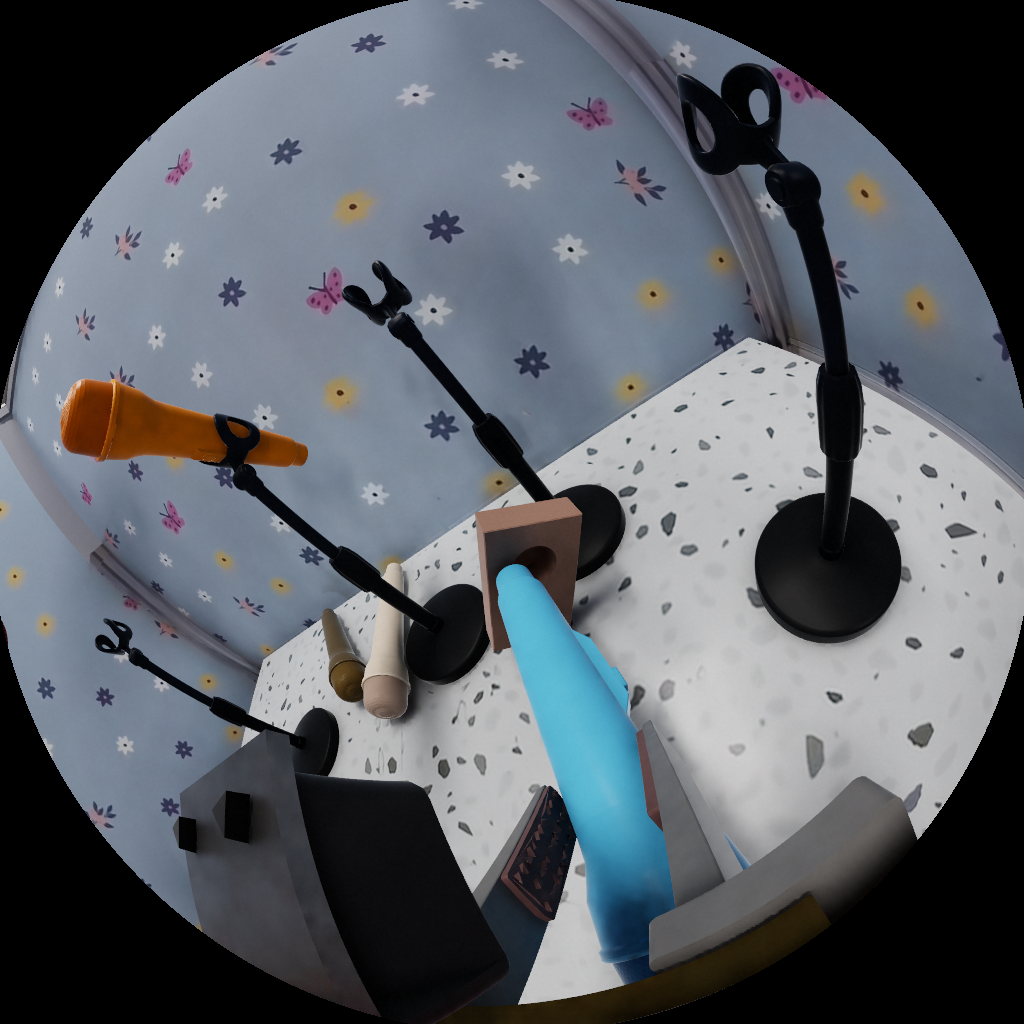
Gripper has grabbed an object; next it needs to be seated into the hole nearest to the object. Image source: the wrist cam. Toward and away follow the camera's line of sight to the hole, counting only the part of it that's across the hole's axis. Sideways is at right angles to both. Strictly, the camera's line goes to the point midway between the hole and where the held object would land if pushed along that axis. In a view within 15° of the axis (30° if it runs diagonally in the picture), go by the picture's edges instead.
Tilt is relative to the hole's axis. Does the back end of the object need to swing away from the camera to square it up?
Yes
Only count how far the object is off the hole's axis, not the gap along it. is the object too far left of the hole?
yes
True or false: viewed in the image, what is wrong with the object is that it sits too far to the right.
False
